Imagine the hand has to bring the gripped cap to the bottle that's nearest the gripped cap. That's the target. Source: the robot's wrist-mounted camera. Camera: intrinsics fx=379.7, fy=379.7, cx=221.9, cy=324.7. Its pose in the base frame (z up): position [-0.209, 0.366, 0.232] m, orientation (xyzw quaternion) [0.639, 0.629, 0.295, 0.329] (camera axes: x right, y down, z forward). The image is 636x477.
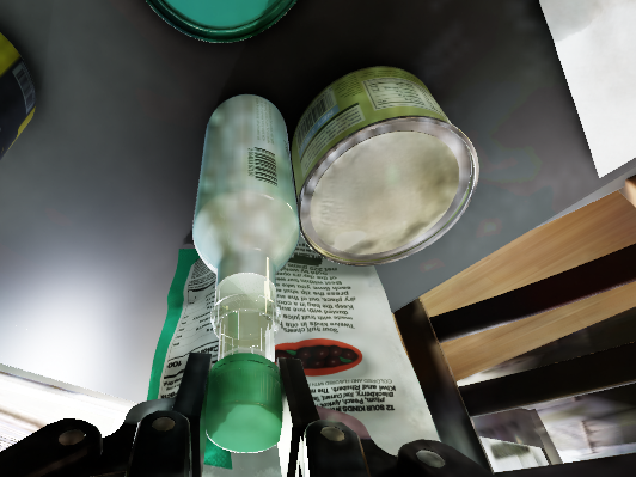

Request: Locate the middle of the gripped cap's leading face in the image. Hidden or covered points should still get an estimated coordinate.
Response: (245, 380)

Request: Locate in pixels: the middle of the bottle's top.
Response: (245, 363)

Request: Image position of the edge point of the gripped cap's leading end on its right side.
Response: (283, 381)

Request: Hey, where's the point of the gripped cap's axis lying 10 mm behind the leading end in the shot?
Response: (244, 403)

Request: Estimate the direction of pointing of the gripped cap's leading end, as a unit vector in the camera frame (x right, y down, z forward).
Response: [0.07, -0.60, 0.80]

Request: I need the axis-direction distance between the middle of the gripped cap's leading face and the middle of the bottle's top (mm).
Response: 7.7

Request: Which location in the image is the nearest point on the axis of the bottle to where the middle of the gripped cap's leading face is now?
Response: (245, 383)

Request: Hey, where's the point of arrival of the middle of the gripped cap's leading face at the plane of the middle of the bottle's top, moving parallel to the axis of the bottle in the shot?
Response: (245, 360)

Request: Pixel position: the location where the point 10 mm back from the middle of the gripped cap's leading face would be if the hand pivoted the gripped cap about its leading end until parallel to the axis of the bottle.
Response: (245, 408)

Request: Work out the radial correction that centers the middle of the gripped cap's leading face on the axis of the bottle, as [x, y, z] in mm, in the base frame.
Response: [1.6, 0.1, 0.0]

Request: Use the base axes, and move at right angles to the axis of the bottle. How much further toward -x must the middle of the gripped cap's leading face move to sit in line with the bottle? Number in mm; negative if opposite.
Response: -1.6

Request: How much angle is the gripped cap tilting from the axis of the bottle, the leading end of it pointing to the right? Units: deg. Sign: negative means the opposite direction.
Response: +1

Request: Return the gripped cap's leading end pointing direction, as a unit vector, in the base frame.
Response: [0.27, 0.02, -0.96]

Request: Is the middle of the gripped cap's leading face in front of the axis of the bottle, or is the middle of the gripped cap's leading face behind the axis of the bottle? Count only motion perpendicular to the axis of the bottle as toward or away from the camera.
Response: In front

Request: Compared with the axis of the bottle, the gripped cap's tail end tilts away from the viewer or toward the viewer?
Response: Toward
